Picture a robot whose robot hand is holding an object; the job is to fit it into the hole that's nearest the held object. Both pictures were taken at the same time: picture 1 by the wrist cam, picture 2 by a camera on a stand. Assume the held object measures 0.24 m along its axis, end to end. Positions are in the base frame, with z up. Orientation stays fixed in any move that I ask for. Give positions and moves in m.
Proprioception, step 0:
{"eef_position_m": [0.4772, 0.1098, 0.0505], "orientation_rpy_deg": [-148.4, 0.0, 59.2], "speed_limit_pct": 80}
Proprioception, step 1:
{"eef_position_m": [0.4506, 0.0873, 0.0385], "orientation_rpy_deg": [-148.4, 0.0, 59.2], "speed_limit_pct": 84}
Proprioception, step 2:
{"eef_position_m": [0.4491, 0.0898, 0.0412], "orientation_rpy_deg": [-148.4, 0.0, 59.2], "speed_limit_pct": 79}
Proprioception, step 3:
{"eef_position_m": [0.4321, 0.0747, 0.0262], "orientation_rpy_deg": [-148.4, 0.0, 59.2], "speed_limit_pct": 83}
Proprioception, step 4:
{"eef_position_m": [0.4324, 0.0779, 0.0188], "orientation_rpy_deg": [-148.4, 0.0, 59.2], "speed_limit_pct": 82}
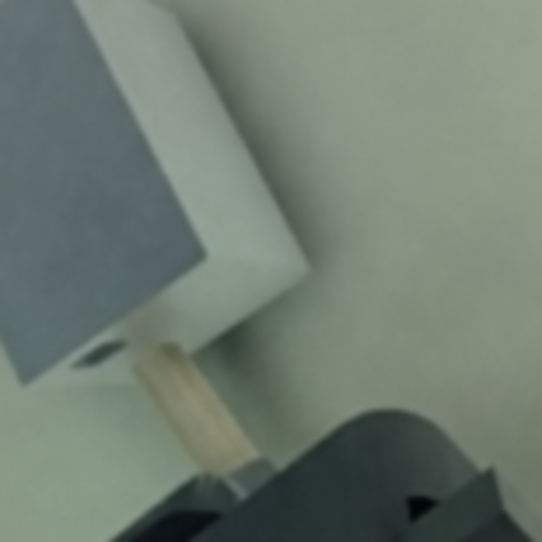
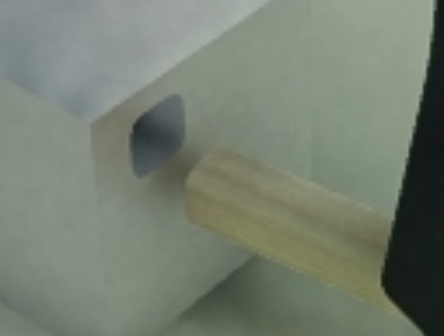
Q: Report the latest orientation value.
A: [-148.4, 0.0, 59.2]

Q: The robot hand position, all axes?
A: [0.4324, 0.0779, 0.0188]

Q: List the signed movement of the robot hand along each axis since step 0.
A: [-0.0448, -0.0319, -0.0317]
